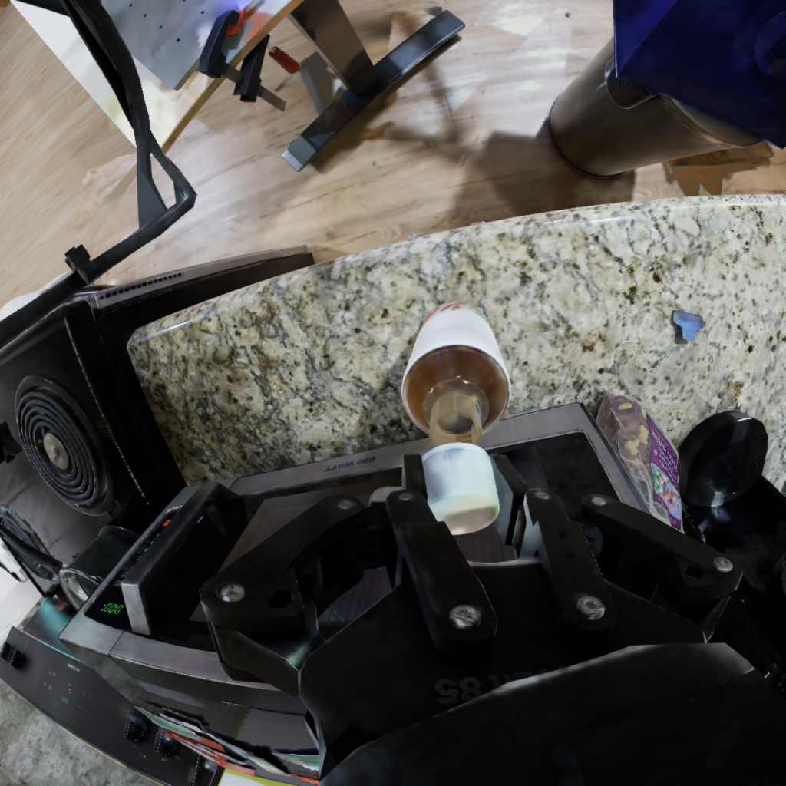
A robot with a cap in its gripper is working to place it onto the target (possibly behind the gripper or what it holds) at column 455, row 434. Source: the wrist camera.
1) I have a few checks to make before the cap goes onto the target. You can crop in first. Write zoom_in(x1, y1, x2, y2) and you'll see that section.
zoom_in(360, 370, 540, 550)
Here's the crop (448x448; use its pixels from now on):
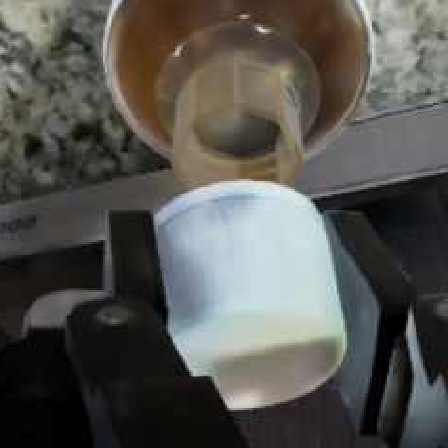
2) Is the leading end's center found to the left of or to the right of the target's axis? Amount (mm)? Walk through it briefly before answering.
Leading end at (234, 240), target at (237, 161)
Gap along the axis ≈ 27.9 mm
Pushed straight on, it lands at (235, 159)
Its miss has a component of 2.1 px to the left
Scale that way ≈ 5.27 px/mm
Offset = 2.1 / 5.27 = 0.4 mm
So: Left, 0.4 mm
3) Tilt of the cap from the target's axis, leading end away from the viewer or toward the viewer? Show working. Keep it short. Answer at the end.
If it were straight, the cap would be seen about 33° from end-on
It's seen about 52° from end-on
Its rear end leans 52 - 33 = 19° away from the viewer, so its leading end points toward the viewer
So: Toward
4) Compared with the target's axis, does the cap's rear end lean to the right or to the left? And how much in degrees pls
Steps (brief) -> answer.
Leading end at (234, 240)
20 mm back along its center line: (245, 342)
If it were straight, that would be at (233, 313)
The difference has a component of 12.5 px to the right
At about 6.63 px/mm, that's 12.5 / 6.63 = 1.9 mm
Its rear end leans asin(1.9 / 20) = 5° that way, so its leading end points to the left
So: Right, 5°
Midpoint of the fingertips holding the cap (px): (229, 262)
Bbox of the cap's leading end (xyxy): [143, 179, 324, 293]
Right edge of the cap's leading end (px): (326, 233)
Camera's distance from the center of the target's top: 19.3 cm
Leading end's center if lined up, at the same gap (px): (237, 242)
